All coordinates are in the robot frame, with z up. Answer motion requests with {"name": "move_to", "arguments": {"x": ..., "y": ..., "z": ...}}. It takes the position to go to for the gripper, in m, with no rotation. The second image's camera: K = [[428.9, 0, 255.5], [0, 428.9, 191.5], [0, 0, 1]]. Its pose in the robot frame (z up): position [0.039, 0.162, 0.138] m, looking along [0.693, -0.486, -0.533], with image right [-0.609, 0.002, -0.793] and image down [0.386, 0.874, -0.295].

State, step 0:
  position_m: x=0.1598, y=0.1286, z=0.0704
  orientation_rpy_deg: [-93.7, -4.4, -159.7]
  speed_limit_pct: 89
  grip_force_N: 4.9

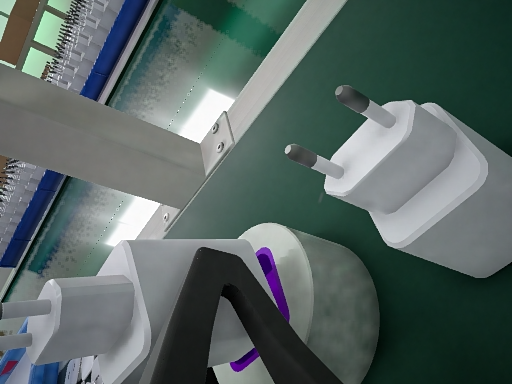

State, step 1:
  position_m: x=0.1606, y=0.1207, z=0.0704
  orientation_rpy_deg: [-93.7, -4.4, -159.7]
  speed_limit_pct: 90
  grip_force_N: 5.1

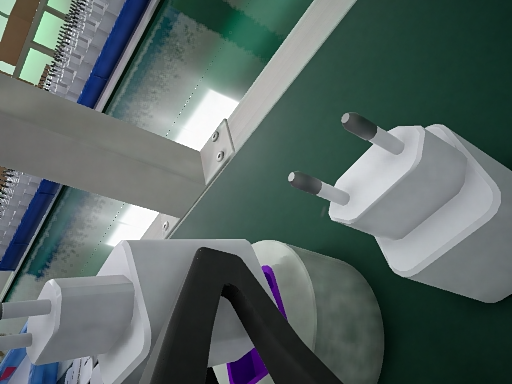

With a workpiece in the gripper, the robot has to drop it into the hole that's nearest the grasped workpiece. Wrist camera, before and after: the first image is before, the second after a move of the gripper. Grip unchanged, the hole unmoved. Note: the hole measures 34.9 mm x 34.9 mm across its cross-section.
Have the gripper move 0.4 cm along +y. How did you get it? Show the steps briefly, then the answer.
Now at x=0.1606, y=0.1207, z=0.0704
Move by x=0.0000, y=0.0040, z=0.0000
x: 0.1606 + 0.0000 = 0.1606
y: 0.1207 + 0.0040 = 0.1247
z: 0.0704 + 0.0000 = 0.0704
So: {"name": "move_to", "arguments": {"x": 0.1606, "y": 0.1247, "z": 0.0704}}
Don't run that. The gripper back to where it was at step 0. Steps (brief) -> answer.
Now at x=0.1606, y=0.1207, z=0.0704
Move by x=-0.0008, y=0.0079, z=0.0000
x: 0.1606 - 0.0008 = 0.1598
y: 0.1207 + 0.0079 = 0.1286
z: 0.0704 + 0.0000 = 0.0704
So: {"name": "move_to", "arguments": {"x": 0.1598, "y": 0.1286, "z": 0.0704}}
